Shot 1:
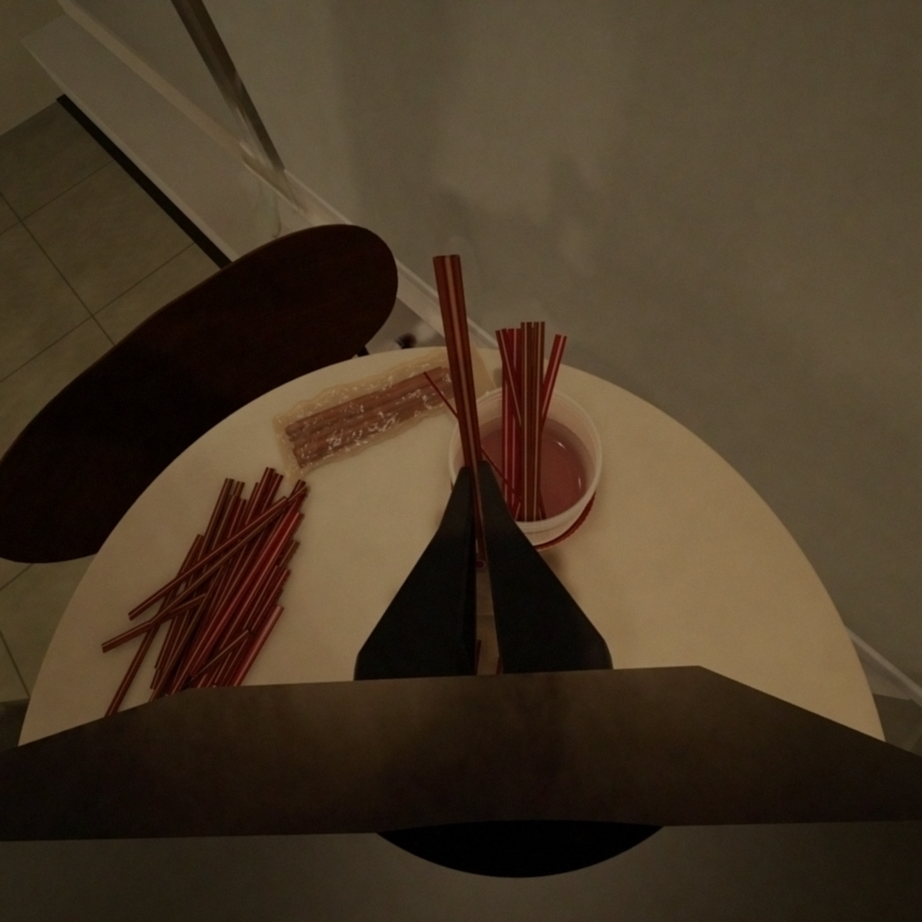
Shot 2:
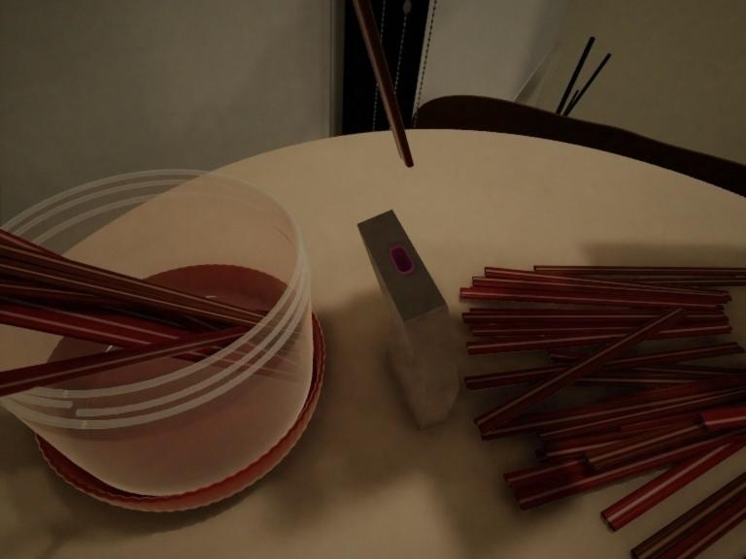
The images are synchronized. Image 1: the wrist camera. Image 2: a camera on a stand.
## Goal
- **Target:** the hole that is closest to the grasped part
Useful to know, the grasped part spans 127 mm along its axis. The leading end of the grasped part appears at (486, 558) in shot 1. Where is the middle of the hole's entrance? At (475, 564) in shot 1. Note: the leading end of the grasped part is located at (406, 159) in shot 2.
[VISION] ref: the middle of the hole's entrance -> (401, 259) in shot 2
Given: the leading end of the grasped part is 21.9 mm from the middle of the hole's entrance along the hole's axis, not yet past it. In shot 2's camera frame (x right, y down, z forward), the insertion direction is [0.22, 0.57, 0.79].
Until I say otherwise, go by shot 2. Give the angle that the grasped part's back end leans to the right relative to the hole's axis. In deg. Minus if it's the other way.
-4

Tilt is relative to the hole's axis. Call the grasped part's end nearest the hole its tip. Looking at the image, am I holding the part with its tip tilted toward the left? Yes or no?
No

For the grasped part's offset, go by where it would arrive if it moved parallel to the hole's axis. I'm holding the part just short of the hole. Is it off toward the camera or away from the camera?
It's off away from the camera.

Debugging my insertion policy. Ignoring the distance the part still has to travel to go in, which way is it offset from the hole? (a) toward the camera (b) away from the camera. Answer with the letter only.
b
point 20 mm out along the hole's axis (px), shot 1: (470, 544)
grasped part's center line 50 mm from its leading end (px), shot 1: (476, 482)
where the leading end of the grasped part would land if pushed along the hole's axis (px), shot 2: (419, 227)
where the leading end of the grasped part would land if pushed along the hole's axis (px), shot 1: (490, 580)
